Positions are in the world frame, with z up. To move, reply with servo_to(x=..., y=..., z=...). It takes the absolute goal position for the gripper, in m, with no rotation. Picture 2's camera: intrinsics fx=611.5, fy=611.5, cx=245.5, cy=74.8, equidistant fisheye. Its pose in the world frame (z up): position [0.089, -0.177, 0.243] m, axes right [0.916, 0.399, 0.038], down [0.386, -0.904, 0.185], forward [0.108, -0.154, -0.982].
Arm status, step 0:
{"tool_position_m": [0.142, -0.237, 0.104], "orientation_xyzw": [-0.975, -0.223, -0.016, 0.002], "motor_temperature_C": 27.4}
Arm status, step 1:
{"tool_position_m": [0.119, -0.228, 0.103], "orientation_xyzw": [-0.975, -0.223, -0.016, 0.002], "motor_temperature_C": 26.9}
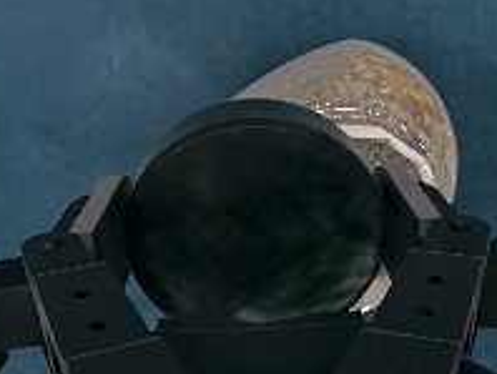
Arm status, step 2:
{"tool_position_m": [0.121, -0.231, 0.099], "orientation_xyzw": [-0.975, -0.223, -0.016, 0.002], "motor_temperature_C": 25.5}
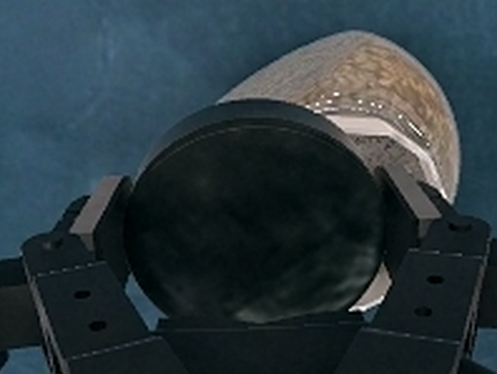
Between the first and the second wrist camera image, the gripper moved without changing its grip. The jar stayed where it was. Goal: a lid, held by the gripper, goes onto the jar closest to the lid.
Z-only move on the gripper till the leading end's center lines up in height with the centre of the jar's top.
servo_to(x=0.121, y=-0.231, z=0.093)

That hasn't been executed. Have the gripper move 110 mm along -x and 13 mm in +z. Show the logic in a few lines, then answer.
Now at [0.121, -0.231, 0.099]
Move by [-0.110, 0.000, 0.013]
x: 0.121 - 0.110 = 0.011
y: -0.231 + 0.000 = -0.231
z: 0.099 + 0.013 = 0.112
So: servo_to(x=0.011, y=-0.231, z=0.112)

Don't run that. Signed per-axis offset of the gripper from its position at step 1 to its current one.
[0.002, -0.003, -0.004]
